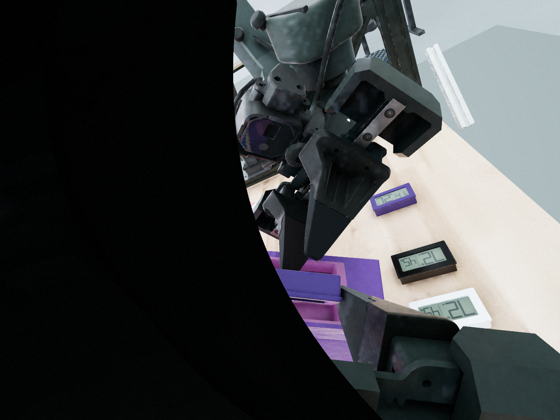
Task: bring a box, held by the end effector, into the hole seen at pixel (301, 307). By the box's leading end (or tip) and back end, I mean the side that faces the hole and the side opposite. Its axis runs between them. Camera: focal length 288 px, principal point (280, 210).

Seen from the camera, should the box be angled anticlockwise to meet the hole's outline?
Yes
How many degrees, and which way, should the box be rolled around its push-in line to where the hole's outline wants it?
1.8° counterclockwise.
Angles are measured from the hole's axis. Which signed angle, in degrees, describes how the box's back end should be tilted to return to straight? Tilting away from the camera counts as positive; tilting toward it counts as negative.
+13.7°
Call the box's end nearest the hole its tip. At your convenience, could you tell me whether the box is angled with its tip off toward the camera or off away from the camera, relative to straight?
Away
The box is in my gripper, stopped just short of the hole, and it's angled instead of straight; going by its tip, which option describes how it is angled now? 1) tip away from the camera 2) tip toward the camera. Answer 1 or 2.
1
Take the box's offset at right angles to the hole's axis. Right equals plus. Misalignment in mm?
-11 mm
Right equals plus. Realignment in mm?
11 mm
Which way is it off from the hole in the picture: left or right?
Left
